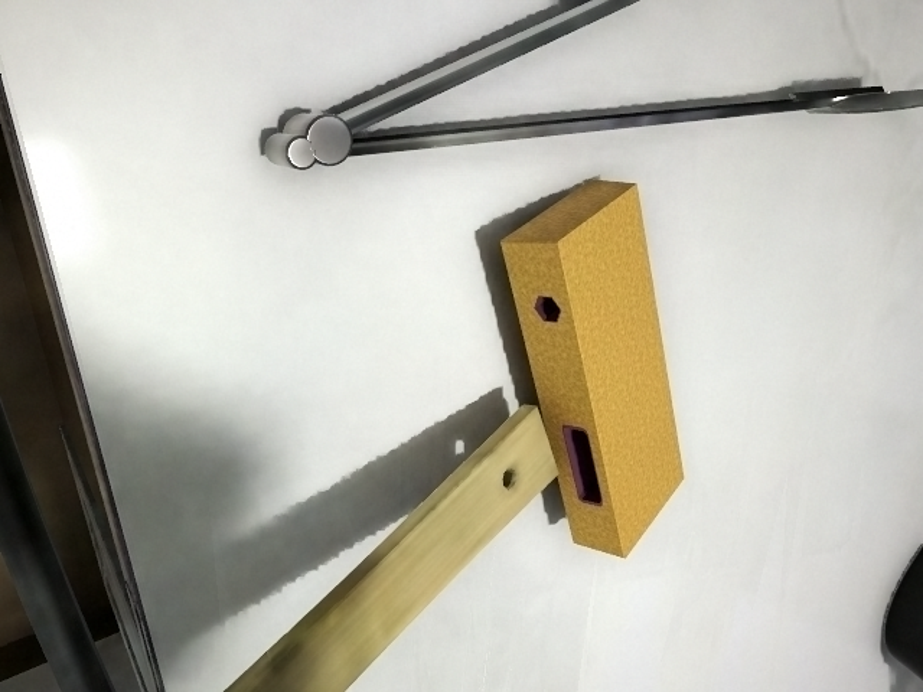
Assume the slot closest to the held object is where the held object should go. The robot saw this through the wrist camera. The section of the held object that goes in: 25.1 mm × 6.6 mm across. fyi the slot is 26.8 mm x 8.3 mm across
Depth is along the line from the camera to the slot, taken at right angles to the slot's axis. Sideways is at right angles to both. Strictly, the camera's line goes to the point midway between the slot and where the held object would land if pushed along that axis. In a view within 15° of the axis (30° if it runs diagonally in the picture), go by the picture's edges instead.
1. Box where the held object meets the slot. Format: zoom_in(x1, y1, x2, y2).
zoom_in(320, 270, 690, 640)
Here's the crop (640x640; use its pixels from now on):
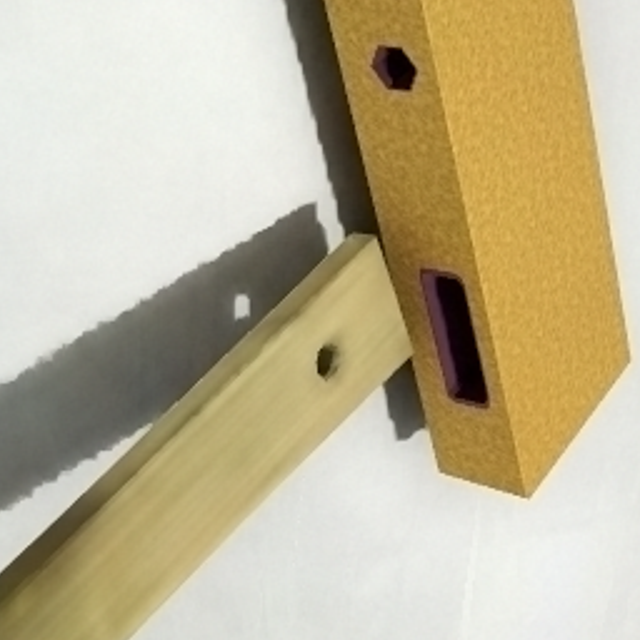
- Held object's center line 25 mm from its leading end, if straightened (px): (301, 376)
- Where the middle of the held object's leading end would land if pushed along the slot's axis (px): (400, 277)
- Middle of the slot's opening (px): (455, 340)
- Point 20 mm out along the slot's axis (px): (394, 408)
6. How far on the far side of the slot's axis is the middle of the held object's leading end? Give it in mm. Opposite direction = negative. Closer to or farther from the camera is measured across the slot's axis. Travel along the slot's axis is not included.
-2.3
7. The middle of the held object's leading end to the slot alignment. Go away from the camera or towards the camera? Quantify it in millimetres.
2.3 mm away
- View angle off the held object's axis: 51°
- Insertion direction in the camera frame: [0.61, -0.47, 0.64]
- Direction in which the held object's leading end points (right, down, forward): [0.62, -0.48, 0.62]
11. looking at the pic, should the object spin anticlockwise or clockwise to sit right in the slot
clockwise
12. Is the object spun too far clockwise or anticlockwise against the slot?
anticlockwise
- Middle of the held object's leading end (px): (385, 292)
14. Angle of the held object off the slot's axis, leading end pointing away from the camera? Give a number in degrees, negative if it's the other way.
-1
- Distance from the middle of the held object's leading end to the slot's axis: 14.5 mm
